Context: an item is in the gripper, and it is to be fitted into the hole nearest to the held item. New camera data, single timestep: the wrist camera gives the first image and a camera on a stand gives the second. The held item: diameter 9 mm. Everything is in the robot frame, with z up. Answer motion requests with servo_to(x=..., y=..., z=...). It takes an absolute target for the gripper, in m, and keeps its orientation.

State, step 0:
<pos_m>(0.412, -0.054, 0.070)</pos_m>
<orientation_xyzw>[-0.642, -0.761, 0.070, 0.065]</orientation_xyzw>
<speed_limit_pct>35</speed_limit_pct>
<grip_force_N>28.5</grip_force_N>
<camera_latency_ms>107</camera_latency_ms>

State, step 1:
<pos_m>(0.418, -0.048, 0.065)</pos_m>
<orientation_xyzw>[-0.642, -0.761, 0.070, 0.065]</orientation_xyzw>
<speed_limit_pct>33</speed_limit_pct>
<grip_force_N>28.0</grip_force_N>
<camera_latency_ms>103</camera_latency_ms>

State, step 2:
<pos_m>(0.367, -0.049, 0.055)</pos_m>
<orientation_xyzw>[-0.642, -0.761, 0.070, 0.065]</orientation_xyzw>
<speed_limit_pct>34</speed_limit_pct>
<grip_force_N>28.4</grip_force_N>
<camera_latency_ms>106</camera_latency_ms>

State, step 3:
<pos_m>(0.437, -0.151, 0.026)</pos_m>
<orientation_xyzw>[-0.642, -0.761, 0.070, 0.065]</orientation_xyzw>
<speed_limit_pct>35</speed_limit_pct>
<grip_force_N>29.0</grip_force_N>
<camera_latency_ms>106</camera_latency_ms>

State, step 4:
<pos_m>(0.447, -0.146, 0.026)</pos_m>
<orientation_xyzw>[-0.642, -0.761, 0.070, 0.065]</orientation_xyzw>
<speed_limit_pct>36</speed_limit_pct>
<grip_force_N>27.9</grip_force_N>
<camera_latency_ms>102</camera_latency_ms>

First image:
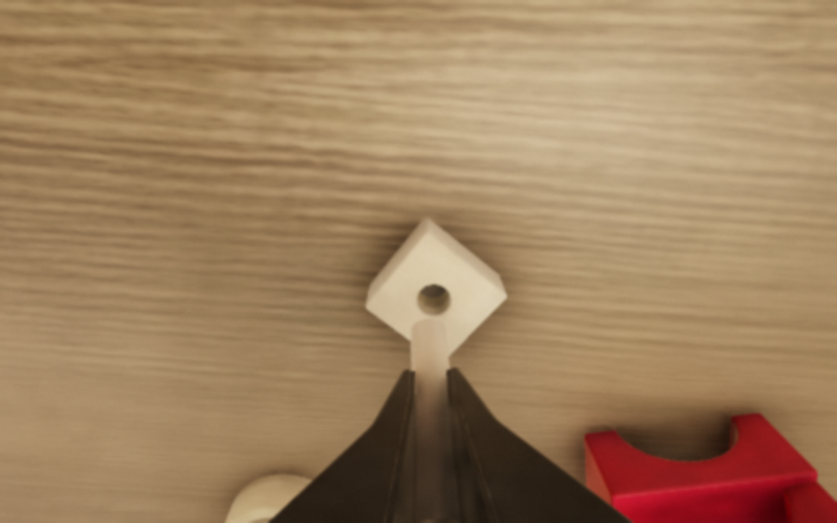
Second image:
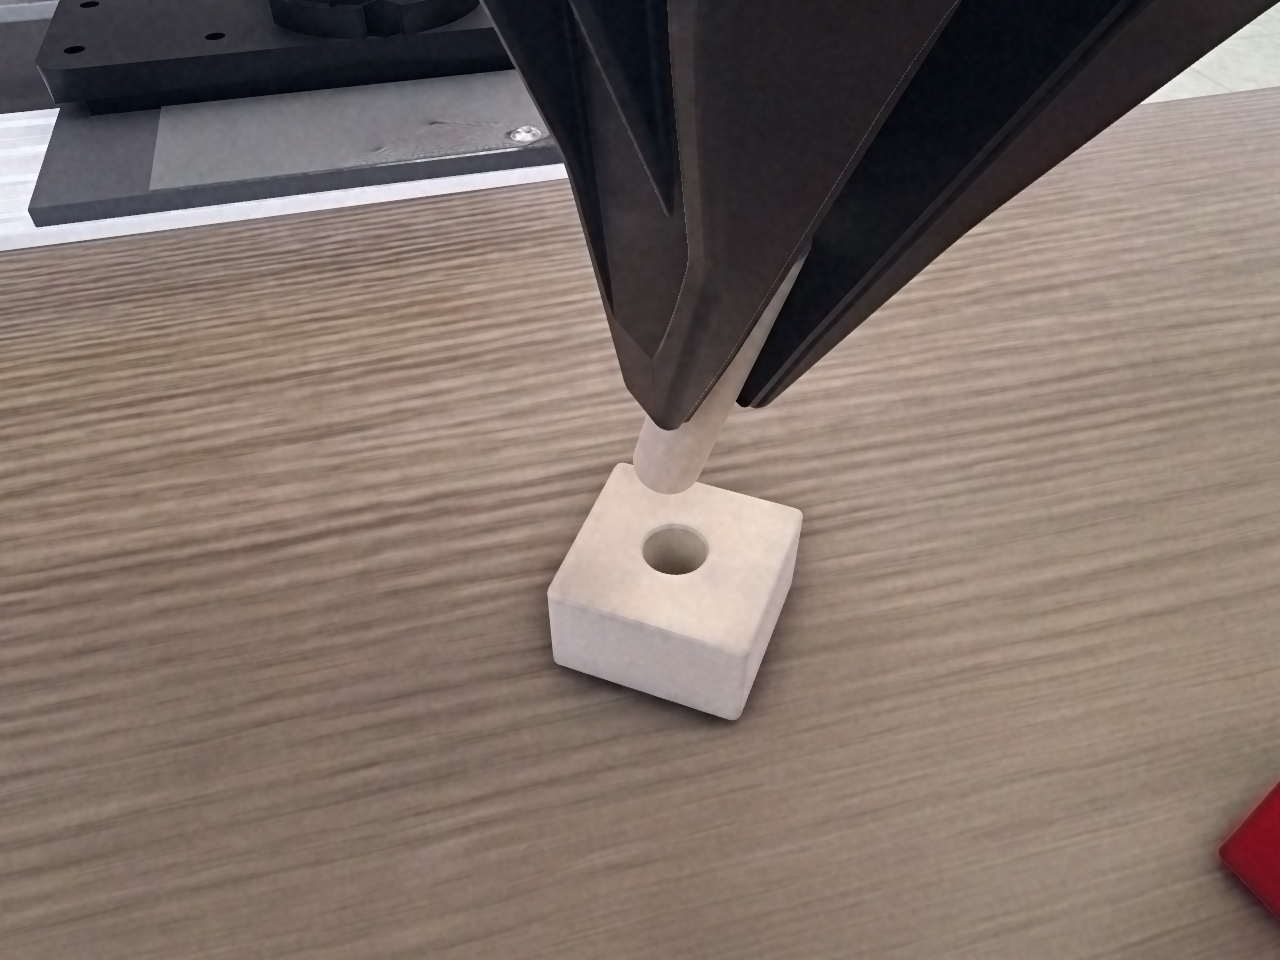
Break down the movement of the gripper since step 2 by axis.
(0.080, -0.097, -0.029)

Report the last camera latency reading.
102 ms

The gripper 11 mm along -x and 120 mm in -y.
servo_to(x=0.436, y=-0.266, z=0.026)

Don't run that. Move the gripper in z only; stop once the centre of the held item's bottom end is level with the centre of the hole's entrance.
servo_to(x=0.447, y=-0.146, z=0.009)
